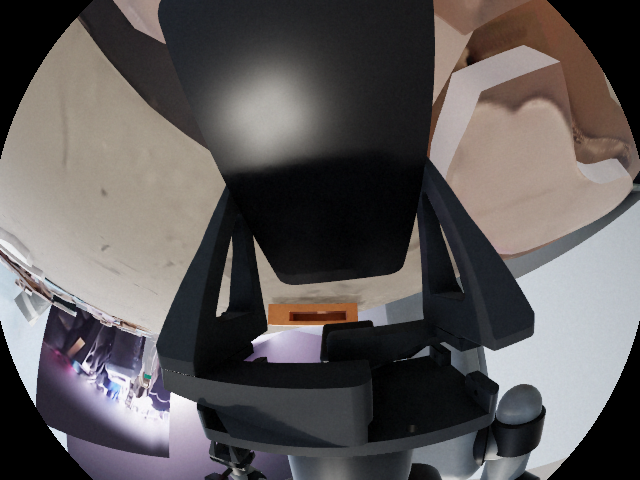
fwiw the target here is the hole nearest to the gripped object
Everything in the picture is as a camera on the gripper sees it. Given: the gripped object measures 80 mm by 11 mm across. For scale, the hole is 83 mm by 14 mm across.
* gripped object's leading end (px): (341, 273)
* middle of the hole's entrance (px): (317, 316)
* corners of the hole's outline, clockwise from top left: (289, 311), (346, 310), (347, 320), (289, 321)
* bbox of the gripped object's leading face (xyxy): [289, 260, 394, 285]
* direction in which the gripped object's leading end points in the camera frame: [0.15, 0.63, 0.77]
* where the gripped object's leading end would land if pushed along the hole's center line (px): (337, 306)
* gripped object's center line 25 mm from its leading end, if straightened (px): (342, 261)

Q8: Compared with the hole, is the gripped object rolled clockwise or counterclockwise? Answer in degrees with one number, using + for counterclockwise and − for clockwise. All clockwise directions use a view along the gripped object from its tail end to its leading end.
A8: 3

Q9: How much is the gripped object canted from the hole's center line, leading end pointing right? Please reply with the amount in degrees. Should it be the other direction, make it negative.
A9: 5

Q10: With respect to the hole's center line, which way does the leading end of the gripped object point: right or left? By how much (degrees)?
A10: 5° right

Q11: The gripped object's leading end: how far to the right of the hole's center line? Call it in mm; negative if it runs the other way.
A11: 28.9

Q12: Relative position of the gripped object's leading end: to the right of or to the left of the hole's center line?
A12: right

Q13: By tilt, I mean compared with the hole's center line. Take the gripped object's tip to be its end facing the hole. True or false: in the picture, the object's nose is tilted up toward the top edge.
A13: False

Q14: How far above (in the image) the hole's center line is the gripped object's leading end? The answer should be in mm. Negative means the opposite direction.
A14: 13.7
